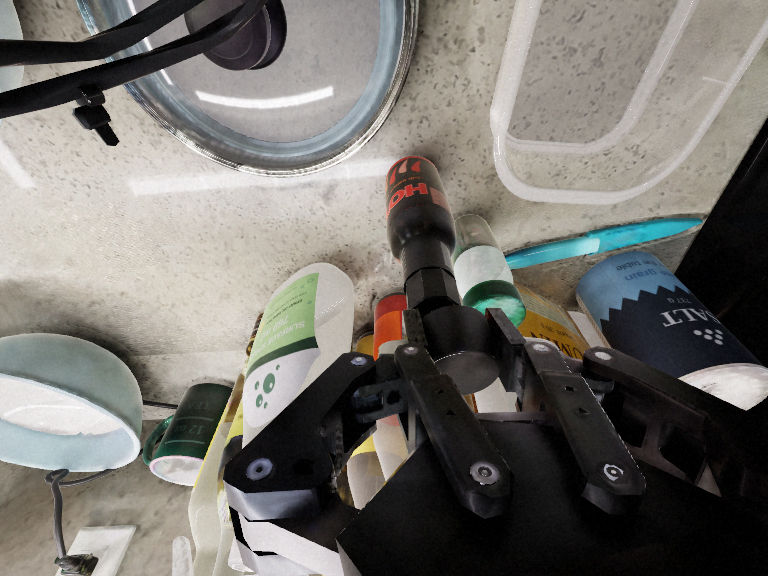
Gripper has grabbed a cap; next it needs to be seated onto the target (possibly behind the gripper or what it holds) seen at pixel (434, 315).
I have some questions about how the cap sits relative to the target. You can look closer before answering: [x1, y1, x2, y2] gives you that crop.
[380, 270, 530, 420]
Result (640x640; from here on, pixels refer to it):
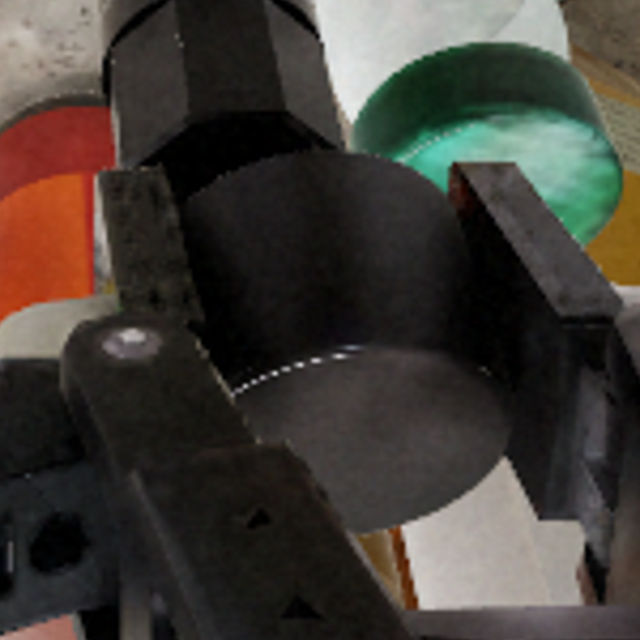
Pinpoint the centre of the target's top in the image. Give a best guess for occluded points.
(232, 193)
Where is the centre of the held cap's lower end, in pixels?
(303, 258)
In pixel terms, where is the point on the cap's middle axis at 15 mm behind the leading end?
(326, 366)
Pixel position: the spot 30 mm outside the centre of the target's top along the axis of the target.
(264, 394)
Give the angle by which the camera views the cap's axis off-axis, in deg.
49
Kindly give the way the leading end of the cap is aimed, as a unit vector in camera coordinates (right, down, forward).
[-0.02, -0.66, 0.76]
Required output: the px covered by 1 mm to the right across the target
8.3
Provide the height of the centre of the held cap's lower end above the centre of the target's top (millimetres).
16
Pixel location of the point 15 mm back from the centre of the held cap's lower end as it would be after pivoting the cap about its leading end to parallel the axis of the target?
(324, 367)
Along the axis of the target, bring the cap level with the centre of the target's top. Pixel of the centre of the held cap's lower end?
(282, 155)
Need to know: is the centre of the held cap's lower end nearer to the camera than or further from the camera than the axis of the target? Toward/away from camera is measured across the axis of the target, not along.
nearer
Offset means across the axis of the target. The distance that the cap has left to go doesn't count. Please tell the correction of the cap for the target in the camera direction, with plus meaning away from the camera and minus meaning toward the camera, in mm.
+5 mm
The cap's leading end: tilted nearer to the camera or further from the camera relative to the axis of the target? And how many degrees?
0°
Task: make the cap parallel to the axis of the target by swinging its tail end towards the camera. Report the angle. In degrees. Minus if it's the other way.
0
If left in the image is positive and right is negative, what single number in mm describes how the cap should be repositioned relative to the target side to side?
+7 mm
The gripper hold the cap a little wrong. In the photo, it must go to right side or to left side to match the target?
Left side
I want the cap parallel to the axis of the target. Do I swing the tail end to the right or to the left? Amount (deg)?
1° left
